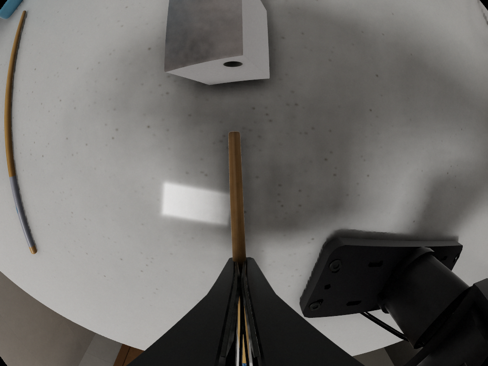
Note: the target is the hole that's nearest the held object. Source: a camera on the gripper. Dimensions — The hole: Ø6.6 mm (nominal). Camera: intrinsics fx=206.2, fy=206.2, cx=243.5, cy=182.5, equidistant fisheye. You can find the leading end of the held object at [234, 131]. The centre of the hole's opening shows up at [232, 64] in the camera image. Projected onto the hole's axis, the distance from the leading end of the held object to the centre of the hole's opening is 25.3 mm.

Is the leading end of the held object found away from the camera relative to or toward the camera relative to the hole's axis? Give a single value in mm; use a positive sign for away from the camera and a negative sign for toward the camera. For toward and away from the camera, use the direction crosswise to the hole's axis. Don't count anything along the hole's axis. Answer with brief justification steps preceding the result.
Leading end at [234, 131], hole at [232, 64]
Gap along the axis ≈ 25.3 mm
Pushed straight in, it lands at [232, 62]
Its miss has a component of 1.7 px toward the camera
Scale that way ≈ 0.82 px/mm
Offset = 1.7 / 0.82 = 2.1 mm
Answer: -2.1

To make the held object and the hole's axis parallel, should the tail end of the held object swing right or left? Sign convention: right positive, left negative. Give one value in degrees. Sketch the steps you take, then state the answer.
Leading end at [234, 131]
50 mm back along its center line: [238, 251]
If it were straight, that would be at [238, 253]
The difference has a component of 0.9 px right
At about 2.33 px/mm, that's 0.9 / 2.33 = 0.4 mm
Its tail end leans asin(0.4 / 50) = 0° that way
Answer: 0

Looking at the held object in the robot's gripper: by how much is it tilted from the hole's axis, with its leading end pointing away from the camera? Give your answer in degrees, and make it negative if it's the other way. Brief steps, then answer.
If it were straight, the held object would be seen about 91° from end-on
It's seen about 93° from end-on
Its tail end leans 93 - 91 = 2° away from the camera, so its leading end points toward the camera
Answer: -2
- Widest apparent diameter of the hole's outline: 18 px
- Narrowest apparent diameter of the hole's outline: 5 px
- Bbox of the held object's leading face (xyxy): [228, 130, 240, 131]
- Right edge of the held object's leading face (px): [240, 131]
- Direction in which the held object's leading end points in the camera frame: [-0.02, -0.95, -0.30]
